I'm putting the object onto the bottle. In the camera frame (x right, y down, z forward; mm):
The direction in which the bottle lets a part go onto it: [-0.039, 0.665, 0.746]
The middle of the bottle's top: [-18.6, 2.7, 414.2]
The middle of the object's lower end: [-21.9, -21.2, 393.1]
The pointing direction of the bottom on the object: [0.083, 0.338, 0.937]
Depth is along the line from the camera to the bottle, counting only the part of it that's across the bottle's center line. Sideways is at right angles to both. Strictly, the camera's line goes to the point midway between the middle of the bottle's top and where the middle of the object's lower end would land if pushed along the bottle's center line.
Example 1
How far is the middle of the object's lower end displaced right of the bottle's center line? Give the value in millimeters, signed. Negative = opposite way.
-4.4
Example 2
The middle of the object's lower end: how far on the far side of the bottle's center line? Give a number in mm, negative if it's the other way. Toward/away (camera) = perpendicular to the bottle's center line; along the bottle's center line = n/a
4.0
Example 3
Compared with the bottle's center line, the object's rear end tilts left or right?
Left
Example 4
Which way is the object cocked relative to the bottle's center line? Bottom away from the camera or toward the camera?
Away
